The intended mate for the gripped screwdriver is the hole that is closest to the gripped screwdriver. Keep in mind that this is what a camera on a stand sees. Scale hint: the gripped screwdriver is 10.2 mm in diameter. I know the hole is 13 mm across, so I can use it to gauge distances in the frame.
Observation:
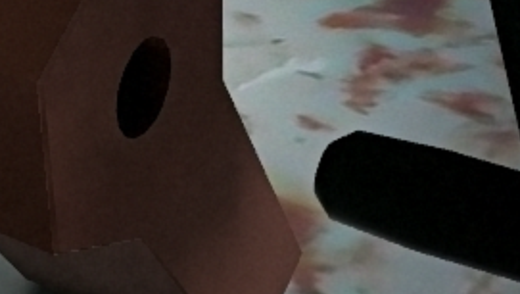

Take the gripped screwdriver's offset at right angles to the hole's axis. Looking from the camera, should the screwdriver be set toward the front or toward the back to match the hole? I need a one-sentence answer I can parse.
It should be set toward the back.
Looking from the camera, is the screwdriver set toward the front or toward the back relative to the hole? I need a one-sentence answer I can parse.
It is set toward the front.
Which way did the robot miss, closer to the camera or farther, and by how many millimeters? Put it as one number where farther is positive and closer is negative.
-8 mm
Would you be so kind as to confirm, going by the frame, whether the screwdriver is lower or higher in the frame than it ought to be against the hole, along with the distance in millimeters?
Lower, 3 mm
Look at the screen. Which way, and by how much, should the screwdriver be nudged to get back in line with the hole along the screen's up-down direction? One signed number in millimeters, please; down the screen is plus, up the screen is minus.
-3 mm
